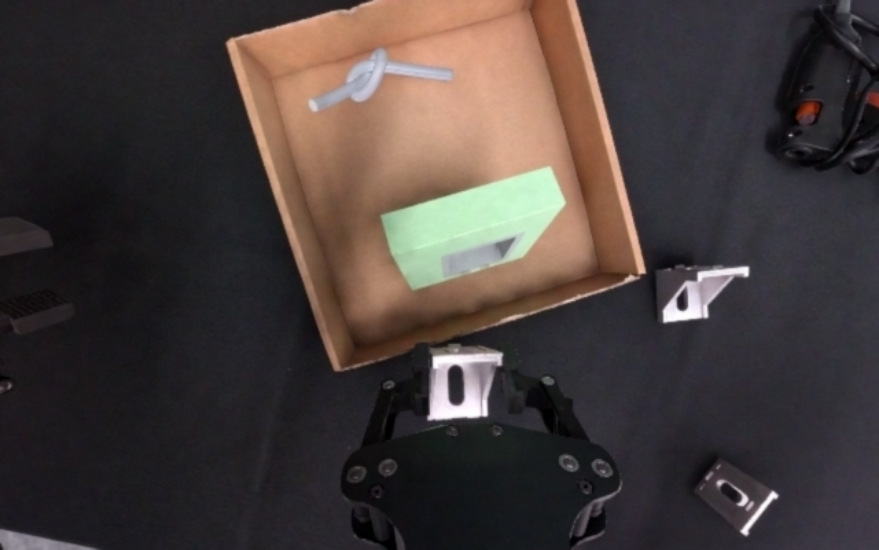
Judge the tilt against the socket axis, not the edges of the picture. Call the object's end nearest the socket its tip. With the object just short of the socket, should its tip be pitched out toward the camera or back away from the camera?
Back away from the camera

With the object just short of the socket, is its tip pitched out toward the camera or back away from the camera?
Out toward the camera

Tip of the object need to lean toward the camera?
No

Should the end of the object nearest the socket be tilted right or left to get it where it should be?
left

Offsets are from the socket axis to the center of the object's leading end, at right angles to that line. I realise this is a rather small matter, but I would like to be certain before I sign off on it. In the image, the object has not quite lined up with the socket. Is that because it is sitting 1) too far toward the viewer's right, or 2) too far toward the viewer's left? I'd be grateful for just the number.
2

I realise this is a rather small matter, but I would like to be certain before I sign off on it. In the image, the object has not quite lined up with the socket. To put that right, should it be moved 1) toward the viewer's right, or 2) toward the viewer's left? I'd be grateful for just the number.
1

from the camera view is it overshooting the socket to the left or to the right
to the left
